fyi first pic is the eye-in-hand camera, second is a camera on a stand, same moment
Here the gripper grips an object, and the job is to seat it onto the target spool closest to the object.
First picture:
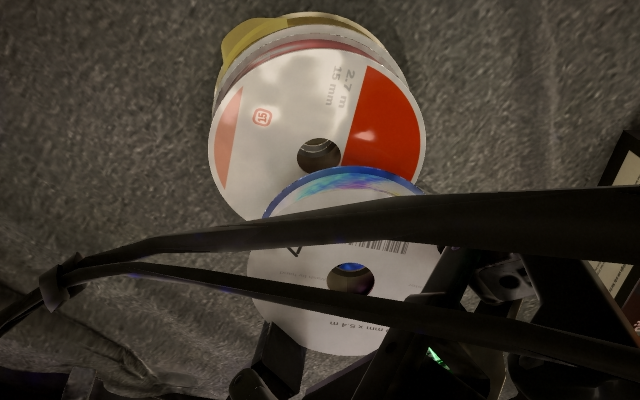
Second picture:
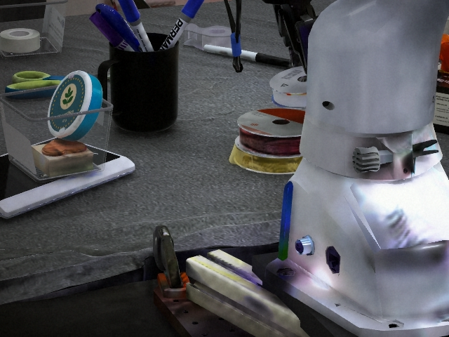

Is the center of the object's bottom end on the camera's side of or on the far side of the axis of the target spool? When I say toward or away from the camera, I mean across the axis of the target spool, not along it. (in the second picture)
Camera's side

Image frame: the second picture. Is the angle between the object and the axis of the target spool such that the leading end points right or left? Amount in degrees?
Right, 8.7°

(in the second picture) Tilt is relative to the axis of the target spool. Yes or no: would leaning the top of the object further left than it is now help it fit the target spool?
no

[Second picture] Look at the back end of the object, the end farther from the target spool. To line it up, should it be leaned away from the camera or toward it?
Away
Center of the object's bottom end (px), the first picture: (350, 252)
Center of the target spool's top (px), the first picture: (318, 158)
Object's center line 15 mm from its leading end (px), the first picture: (351, 274)
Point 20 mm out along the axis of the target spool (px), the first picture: (323, 182)
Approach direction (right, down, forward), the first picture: [-0.10, -0.57, 0.82]
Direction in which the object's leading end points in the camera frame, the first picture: [0.04, -0.48, 0.87]
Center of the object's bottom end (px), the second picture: (308, 94)
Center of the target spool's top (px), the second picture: (281, 121)
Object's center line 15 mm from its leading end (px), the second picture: (306, 82)
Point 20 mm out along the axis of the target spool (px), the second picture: (281, 104)
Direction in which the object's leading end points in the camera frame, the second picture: [0.15, 0.90, 0.40]
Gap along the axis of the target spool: 34 mm
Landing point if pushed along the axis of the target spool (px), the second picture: (307, 122)
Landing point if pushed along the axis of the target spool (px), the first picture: (340, 207)
